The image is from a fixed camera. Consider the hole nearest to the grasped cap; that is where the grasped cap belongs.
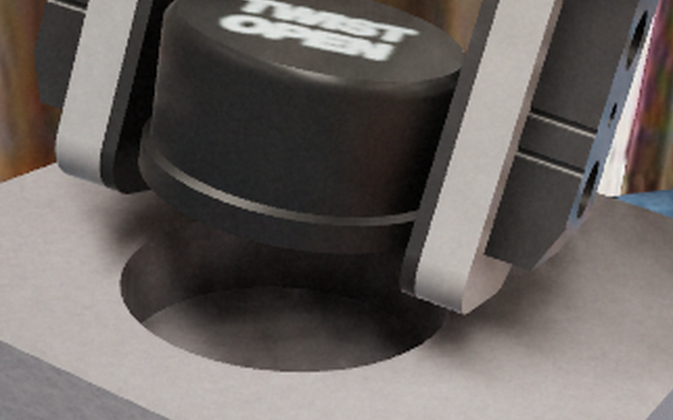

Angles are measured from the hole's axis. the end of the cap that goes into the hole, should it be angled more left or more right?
right
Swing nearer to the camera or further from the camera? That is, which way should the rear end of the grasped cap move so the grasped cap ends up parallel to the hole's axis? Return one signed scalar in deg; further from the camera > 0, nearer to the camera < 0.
-1
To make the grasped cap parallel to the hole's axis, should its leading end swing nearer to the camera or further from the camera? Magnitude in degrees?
Further, 1°
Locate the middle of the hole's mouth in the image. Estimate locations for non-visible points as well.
(289, 284)
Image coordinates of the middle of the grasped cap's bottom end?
(300, 180)
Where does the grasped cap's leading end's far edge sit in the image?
(304, 124)
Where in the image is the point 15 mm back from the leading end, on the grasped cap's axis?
(325, 47)
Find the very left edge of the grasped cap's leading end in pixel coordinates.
(139, 154)
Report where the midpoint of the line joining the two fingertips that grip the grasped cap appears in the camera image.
(305, 175)
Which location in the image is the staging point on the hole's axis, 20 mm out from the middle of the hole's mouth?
(304, 115)
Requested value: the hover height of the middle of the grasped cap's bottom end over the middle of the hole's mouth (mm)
12.6 mm
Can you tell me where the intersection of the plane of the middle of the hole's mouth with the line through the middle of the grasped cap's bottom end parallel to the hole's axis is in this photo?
(291, 285)
